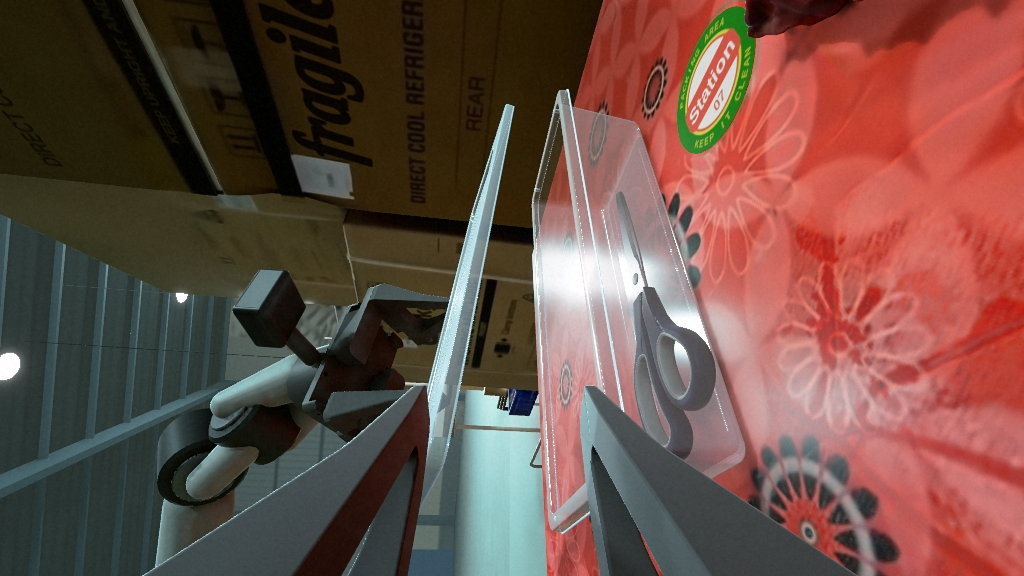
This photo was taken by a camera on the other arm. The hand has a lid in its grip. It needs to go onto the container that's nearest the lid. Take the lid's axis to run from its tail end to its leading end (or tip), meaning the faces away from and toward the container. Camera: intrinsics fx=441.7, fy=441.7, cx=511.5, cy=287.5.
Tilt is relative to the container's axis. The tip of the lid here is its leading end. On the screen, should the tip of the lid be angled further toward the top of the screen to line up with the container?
Yes
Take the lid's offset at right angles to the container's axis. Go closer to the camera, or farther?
Closer.
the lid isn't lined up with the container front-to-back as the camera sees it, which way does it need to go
forward, toward the camera
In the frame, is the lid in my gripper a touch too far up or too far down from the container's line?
down
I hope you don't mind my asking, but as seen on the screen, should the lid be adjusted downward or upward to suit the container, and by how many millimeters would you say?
Upward, 7 mm
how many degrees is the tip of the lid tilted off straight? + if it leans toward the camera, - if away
-2°
